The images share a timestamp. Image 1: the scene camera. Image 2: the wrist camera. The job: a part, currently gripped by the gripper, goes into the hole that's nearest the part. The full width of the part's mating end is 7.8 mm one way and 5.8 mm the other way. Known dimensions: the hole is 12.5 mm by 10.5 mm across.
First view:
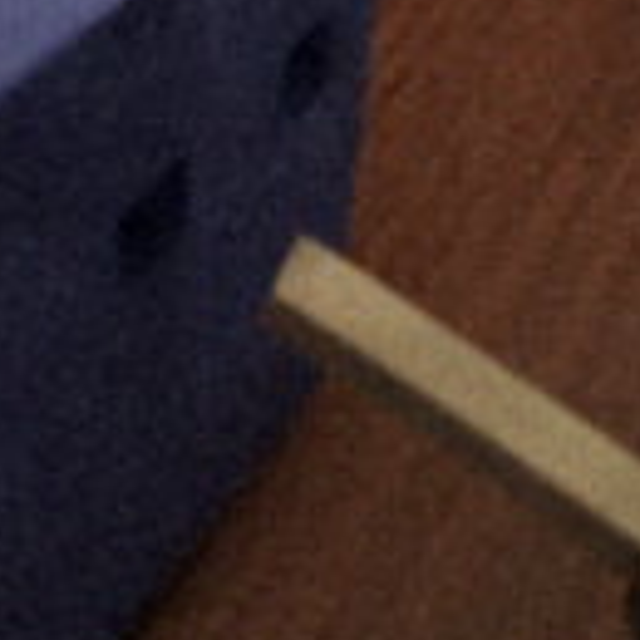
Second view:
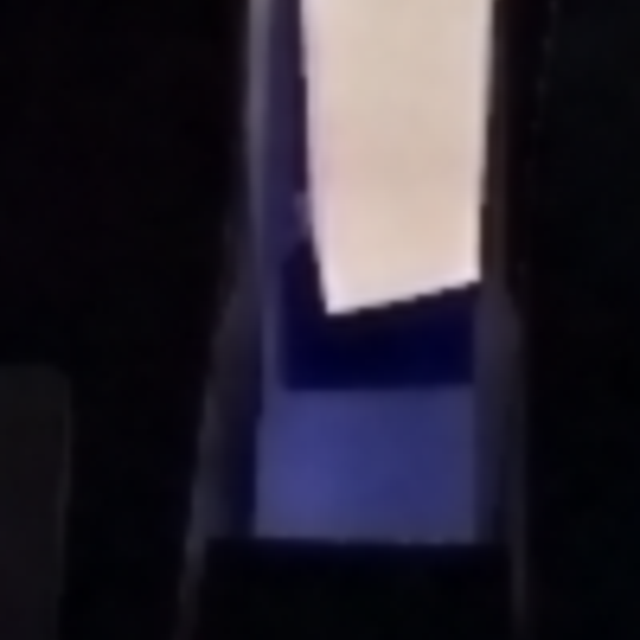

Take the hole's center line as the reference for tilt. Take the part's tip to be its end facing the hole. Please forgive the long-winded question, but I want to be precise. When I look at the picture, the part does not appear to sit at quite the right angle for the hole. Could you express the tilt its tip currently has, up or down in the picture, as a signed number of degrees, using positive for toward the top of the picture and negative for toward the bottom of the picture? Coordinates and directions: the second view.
-14°

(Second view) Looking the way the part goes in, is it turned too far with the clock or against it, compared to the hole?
Against it

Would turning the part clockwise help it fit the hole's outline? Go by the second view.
Yes.
